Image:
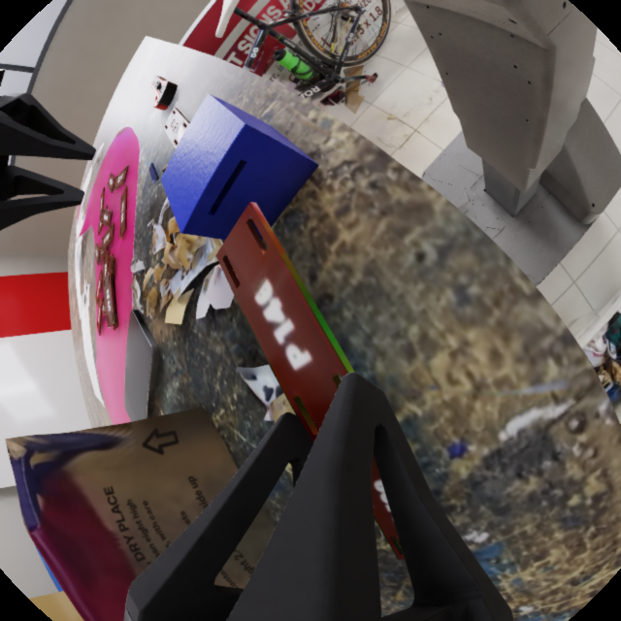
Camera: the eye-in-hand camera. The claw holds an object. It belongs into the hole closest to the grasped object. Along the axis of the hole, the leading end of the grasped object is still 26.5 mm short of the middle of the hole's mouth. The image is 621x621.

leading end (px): (234, 230)
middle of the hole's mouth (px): (226, 188)
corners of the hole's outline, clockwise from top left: (241, 159), (247, 161), (213, 215), (207, 214)
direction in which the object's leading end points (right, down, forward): [-0.48, -0.84, 0.23]
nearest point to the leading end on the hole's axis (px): (250, 224)
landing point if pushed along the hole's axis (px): (211, 193)
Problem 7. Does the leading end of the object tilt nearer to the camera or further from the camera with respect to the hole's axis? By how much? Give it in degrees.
nearer, 8 degrees
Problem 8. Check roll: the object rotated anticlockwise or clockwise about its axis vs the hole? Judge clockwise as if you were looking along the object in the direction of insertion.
anticlockwise
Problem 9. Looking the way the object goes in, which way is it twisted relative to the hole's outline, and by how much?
Counterclockwise, 7°
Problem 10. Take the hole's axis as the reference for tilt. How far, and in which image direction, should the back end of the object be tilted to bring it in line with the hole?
4° to the right
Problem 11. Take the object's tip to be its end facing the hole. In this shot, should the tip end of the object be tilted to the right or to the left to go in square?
It should be tilted to the left.
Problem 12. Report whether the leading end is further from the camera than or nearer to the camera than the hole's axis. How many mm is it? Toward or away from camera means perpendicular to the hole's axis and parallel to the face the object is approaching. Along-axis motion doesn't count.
nearer, 2 mm
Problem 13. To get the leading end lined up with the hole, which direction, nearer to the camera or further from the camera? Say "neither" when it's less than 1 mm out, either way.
further
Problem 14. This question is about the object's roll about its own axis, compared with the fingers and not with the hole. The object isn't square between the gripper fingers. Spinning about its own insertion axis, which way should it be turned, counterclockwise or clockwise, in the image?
clockwise
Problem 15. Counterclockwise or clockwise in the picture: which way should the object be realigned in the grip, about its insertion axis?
clockwise
